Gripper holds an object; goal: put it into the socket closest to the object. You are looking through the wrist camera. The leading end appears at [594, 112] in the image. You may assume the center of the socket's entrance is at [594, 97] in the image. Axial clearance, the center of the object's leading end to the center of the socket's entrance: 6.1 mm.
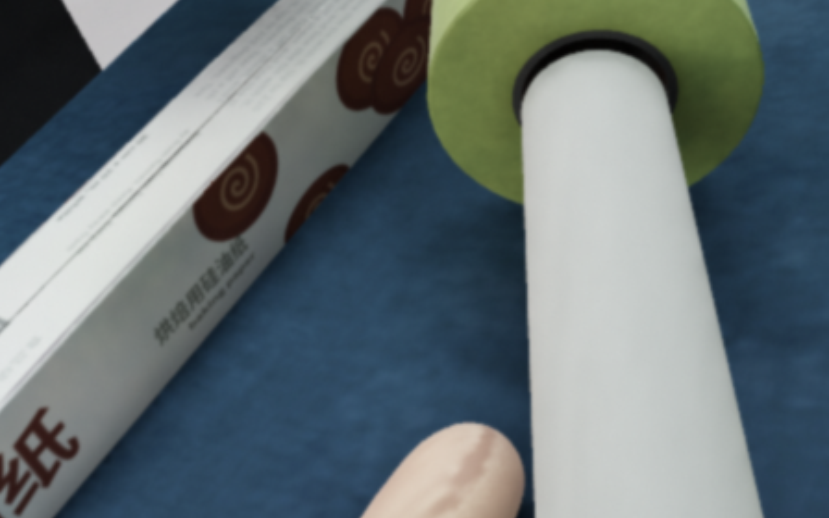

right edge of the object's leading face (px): [667, 103]
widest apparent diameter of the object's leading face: 147 px
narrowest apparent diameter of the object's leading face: 119 px
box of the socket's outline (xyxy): [521, 38, 668, 152]
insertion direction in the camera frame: [-0.01, -0.68, 0.74]
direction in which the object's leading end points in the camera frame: [-0.01, -0.60, 0.80]
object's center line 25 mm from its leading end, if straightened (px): [602, 183]
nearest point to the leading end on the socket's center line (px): [596, 113]
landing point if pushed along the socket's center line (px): [592, 96]
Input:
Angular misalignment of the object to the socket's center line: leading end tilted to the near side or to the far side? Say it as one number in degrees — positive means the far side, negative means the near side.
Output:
5.6
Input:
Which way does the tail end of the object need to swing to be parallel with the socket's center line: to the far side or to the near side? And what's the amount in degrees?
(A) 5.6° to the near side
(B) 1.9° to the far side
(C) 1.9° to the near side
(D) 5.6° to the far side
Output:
D
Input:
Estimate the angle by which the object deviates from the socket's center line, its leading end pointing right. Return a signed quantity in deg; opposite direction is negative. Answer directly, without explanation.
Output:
-0.5
